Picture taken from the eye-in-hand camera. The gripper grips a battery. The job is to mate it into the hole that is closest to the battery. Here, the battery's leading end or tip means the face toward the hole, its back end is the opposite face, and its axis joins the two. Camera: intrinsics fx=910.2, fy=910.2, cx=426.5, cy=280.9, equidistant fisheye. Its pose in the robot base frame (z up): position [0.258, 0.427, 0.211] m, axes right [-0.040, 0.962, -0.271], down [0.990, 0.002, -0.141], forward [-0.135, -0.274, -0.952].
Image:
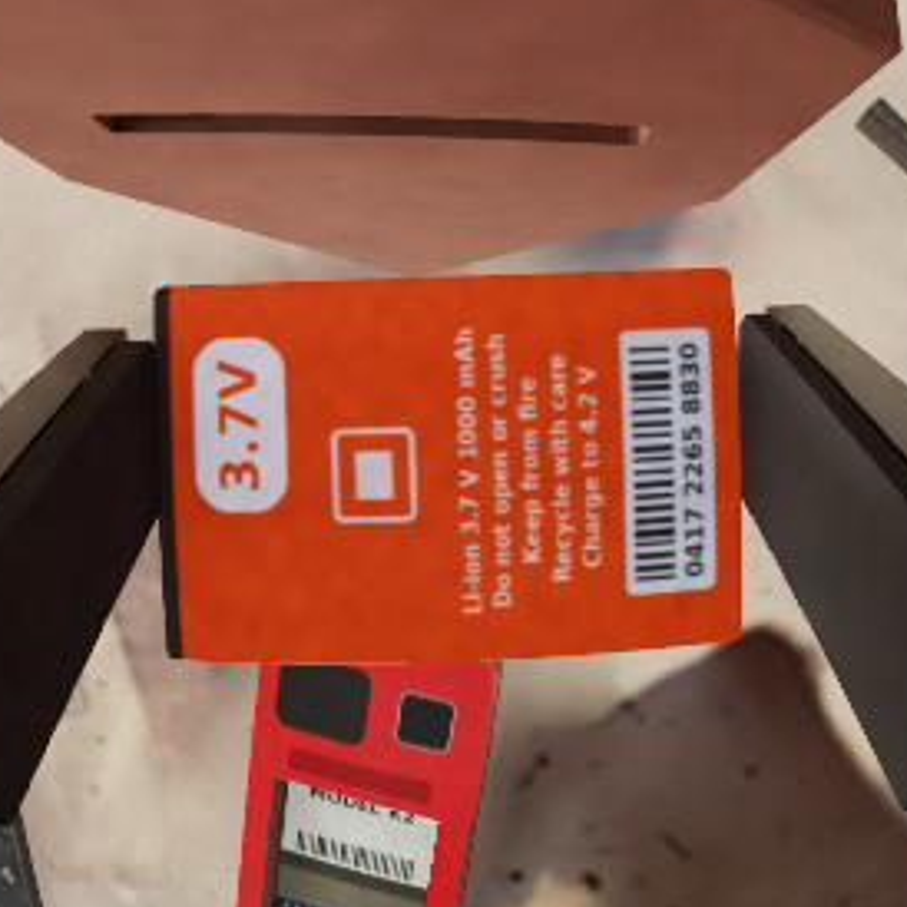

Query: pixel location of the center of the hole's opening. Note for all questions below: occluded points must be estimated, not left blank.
(365, 125)

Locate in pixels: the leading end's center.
(443, 278)

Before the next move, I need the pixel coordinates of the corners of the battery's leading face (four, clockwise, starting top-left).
(149, 284), (735, 265), (717, 273), (167, 291)

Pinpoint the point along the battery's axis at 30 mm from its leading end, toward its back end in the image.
(454, 614)

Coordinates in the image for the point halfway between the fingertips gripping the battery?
(448, 404)

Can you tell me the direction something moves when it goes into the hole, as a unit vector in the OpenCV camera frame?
[0.04, -0.99, 0.14]

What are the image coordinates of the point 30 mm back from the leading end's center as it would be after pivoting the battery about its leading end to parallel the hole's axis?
(429, 615)

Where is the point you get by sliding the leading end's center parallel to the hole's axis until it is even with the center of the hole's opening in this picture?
(448, 125)

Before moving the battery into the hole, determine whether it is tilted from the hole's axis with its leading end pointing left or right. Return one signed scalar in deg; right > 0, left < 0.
-4

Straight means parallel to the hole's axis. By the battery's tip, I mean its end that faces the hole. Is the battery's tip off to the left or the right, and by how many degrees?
The left, 4°

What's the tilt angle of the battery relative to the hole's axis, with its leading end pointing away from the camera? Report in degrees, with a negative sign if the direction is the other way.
-1

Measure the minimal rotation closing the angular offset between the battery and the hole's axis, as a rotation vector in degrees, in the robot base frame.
[0, -2, -4]

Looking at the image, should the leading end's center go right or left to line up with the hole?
Left

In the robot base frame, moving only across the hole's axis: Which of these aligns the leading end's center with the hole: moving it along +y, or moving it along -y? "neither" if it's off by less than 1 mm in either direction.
-y

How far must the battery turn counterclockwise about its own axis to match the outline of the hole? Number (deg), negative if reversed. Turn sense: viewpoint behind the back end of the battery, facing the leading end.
1

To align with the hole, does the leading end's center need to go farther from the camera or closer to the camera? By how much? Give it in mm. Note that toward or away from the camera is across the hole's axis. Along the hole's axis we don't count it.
Farther, 1.4 mm

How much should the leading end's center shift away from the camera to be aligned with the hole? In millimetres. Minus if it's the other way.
1.4

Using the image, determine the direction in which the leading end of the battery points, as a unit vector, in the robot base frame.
[-1.00, -0.07, 0.03]
